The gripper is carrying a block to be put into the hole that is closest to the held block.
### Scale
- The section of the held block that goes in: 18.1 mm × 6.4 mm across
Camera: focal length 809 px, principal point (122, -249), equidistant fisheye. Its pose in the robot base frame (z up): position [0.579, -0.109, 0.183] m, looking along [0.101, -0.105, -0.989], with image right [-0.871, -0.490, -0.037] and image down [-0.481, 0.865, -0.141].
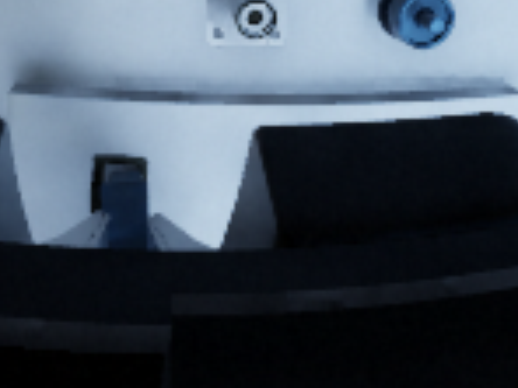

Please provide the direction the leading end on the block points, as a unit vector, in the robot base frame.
[0.02, 0.00, -1.00]
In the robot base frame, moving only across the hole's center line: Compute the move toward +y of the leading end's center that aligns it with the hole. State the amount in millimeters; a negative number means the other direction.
1
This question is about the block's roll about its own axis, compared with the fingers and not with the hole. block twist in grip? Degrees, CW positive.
-6°
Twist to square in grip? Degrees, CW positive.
+6°
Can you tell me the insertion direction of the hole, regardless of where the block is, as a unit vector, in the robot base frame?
[0.00, 0.00, -1.00]
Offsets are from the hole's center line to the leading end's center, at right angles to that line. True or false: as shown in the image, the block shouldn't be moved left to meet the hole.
False
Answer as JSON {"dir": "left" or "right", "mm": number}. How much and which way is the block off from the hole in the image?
{"dir": "right", "mm": 2}
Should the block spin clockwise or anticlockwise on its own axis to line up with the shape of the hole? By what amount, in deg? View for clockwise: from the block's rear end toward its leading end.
7° clockwise
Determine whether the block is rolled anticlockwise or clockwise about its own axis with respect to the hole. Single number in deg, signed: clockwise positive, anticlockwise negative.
-7
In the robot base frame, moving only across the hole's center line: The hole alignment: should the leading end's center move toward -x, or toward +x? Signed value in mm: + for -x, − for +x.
-2
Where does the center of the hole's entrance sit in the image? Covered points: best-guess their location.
(118, 203)
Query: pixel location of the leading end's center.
(128, 206)
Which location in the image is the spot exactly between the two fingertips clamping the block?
(125, 228)
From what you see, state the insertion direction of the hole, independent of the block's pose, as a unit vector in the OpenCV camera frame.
[0.04, 0.14, 0.99]
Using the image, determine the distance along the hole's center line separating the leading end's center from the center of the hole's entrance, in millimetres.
1
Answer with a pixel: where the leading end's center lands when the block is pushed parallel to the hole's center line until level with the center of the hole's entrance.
(128, 205)
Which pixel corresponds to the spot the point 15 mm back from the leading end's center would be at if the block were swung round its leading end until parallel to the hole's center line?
(126, 236)
